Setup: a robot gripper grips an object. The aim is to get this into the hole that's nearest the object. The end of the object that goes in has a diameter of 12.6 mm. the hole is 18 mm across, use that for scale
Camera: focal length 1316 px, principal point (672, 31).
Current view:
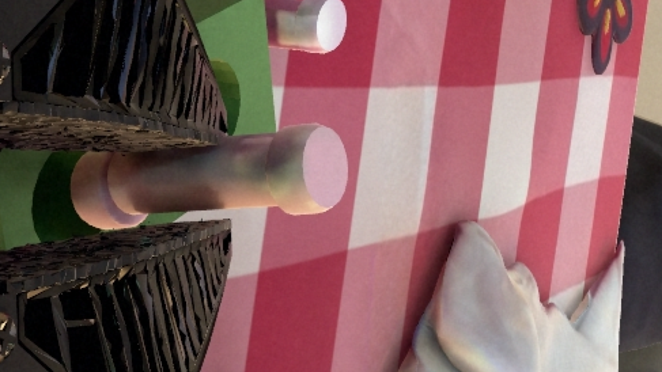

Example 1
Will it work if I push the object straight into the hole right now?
No. Tilt the object's tail end 12° toward the bottom of the picture and 6° away from the viewer, pivoting on its leading end. Then guide it straight in.
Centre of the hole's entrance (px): (76, 194)
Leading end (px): (98, 187)
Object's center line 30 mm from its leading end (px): (269, 173)
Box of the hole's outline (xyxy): [31, 134, 116, 254]
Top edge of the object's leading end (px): (102, 145)
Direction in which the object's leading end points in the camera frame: [-0.95, 0.10, 0.31]
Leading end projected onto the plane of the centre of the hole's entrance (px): (77, 184)
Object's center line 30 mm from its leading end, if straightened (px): (275, 218)
